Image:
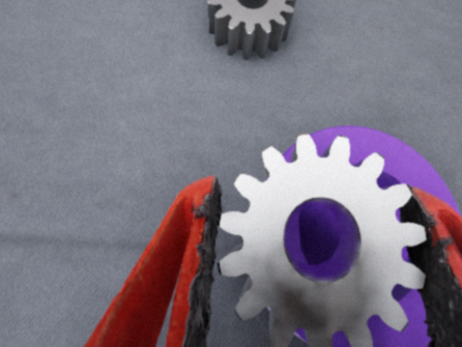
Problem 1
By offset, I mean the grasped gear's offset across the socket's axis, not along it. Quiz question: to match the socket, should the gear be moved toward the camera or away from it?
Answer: Away from it
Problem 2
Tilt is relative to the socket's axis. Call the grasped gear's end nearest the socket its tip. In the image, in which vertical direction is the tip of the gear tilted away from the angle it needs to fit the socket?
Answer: Up
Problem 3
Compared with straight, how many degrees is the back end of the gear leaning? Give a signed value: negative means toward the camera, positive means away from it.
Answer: -9°
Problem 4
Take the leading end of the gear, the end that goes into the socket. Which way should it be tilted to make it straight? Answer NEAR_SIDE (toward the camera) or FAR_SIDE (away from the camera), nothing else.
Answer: NEAR_SIDE
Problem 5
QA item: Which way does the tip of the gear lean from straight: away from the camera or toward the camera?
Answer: The tip leans 9° away from the camera.
